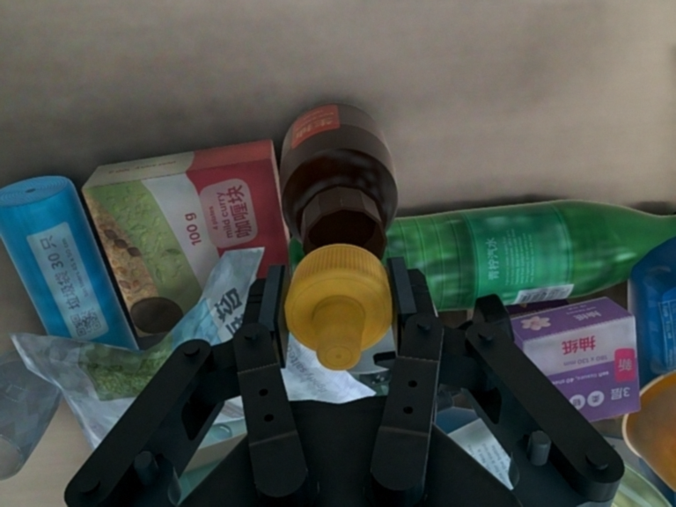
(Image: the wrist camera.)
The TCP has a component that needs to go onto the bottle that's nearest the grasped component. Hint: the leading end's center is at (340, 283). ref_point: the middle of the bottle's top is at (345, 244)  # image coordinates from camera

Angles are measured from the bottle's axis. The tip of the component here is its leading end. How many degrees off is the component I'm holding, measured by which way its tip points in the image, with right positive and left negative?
4°
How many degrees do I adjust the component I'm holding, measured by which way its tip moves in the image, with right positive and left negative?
-4°
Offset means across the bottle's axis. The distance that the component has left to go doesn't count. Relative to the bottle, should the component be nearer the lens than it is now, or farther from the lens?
Nearer
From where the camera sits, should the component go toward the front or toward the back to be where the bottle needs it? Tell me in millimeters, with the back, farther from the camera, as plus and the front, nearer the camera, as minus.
-11.0 mm
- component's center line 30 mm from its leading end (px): (341, 331)
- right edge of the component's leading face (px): (387, 276)
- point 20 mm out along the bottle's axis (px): (351, 271)
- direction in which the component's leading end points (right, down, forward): [-0.02, -0.53, 0.85]
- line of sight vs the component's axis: 35°
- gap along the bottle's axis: 0.0106 m
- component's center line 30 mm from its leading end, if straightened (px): (348, 330)
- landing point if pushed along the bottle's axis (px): (337, 268)
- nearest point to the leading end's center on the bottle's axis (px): (348, 258)
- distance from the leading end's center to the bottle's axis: 0.0121 m
